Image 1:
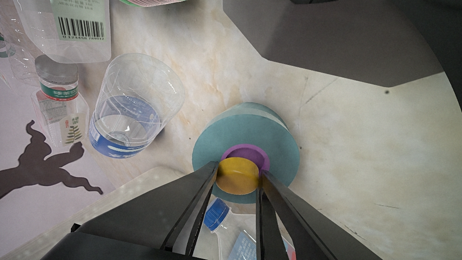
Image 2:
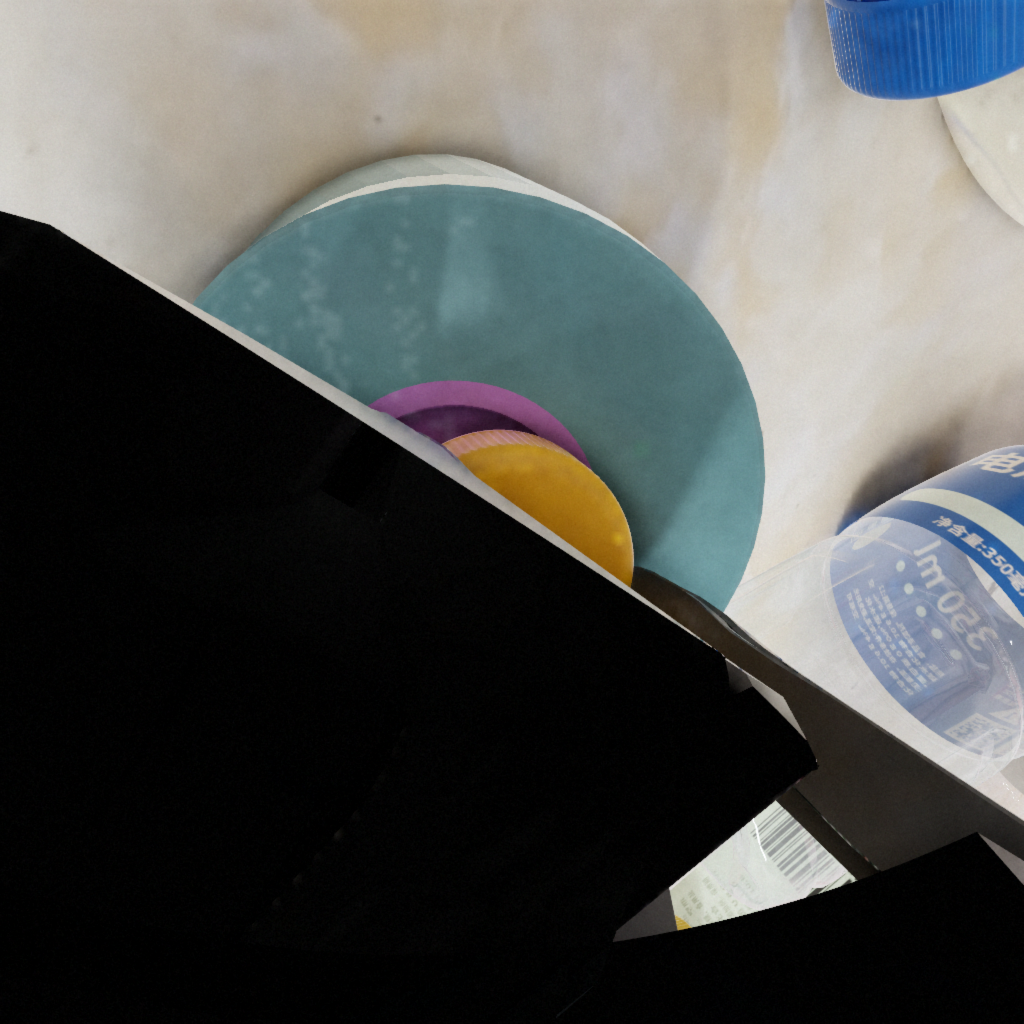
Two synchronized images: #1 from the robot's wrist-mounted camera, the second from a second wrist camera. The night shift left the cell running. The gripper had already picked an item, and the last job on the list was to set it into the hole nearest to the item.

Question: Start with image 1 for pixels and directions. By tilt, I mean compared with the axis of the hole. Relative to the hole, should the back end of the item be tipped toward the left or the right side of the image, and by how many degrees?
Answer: Toward the right side, 4 degrees

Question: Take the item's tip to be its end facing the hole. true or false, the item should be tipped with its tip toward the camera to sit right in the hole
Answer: false

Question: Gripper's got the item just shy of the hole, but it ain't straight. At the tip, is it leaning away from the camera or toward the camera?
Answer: Toward

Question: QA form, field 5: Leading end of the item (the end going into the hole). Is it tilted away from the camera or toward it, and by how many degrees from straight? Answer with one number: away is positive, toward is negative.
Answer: -16°

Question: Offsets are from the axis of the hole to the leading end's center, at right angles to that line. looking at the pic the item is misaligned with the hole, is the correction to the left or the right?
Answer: to the right
